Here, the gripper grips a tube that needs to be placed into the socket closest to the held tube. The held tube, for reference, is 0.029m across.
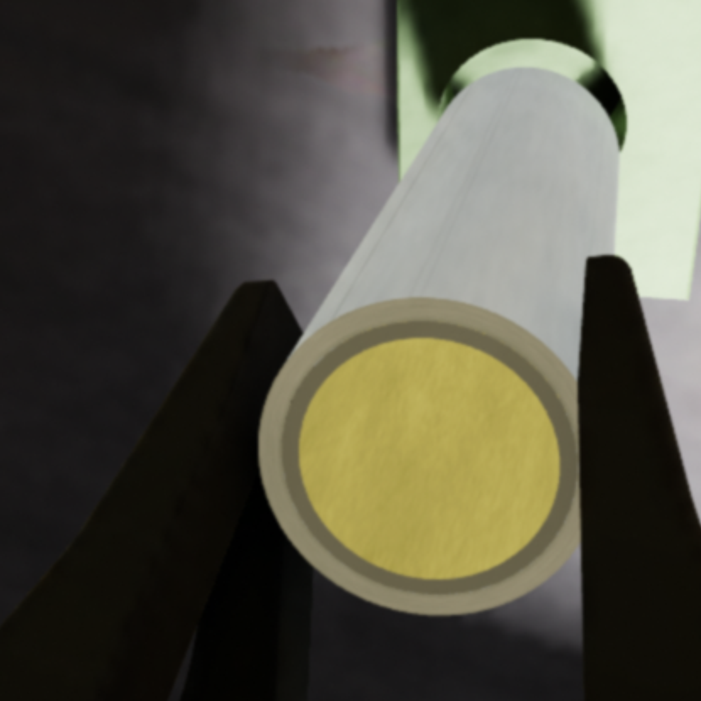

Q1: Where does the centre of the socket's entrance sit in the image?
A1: (532, 124)
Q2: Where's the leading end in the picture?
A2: (524, 160)
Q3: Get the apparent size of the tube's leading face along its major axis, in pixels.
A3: 188
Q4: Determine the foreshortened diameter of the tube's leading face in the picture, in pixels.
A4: 182
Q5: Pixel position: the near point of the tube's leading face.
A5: (535, 67)
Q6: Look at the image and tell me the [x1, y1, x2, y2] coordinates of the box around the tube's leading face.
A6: [431, 67, 619, 250]
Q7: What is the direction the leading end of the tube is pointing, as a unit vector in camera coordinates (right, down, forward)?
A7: [0.12, -0.30, 0.95]
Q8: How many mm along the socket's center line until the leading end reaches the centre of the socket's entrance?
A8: 11 mm
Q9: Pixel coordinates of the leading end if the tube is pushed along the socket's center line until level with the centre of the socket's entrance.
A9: (528, 125)
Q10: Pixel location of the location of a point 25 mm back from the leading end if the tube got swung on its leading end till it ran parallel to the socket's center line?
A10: (515, 254)
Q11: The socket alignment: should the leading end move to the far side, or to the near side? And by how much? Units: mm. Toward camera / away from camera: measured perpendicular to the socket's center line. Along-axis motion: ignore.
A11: 0 mm
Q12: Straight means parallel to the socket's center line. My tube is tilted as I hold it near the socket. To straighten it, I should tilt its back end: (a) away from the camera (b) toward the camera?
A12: a
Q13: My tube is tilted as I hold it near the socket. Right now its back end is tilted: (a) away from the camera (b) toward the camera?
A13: b
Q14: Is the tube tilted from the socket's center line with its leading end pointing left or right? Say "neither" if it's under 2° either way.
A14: Right
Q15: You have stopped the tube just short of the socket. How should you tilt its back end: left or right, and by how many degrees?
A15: Right, 2.8°
